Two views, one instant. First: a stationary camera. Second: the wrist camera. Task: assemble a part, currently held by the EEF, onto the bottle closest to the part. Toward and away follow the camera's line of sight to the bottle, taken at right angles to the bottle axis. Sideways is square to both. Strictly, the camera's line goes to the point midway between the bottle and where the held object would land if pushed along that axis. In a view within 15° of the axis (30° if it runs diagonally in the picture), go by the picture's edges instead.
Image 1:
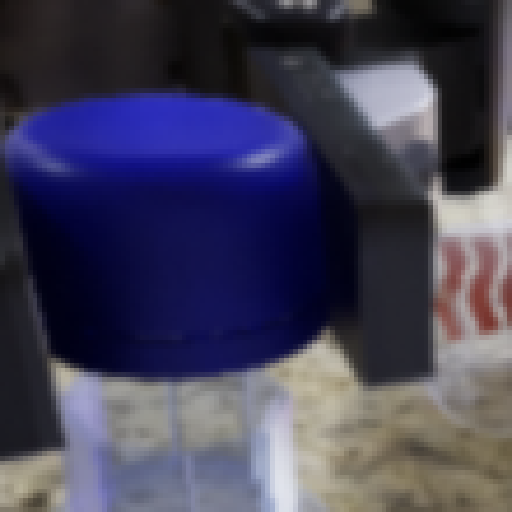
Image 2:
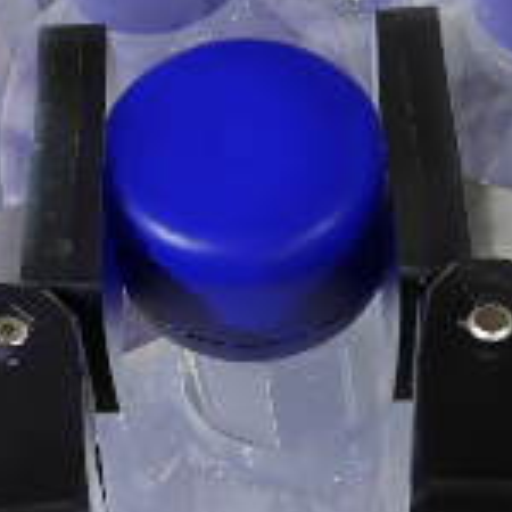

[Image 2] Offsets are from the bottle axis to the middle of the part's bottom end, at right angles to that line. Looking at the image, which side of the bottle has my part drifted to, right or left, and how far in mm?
Left, 2 mm

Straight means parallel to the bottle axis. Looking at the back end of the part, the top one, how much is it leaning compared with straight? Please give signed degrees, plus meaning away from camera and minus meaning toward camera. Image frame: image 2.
-6°

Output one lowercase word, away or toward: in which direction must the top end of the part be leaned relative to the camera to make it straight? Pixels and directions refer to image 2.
away
